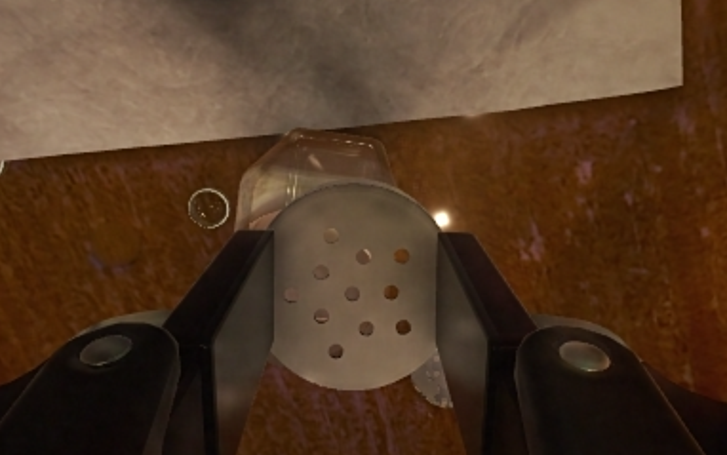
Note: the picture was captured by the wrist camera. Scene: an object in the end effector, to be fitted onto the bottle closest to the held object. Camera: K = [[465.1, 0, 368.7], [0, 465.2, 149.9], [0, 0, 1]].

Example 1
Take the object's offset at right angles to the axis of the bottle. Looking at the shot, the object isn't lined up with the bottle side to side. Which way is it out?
Right
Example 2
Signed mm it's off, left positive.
-10.3 mm
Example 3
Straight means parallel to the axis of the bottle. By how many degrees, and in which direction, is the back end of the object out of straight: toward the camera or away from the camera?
7°, toward the camera
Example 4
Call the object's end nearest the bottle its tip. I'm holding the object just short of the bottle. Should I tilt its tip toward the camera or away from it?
Toward the camera.
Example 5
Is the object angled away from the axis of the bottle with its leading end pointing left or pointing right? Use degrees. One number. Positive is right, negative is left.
1
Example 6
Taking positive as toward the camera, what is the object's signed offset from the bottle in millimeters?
+6.7 mm
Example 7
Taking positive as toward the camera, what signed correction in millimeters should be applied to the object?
-6.7 mm
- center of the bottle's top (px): (302, 291)
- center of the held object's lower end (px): (354, 274)
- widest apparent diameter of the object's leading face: 194 px
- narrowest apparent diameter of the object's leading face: 189 px
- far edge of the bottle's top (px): (291, 370)
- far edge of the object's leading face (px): (339, 368)
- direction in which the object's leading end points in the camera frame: [-0.02, -0.05, 1.00]
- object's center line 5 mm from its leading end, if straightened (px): (353, 285)
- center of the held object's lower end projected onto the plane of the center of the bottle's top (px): (354, 269)
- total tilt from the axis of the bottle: 7°
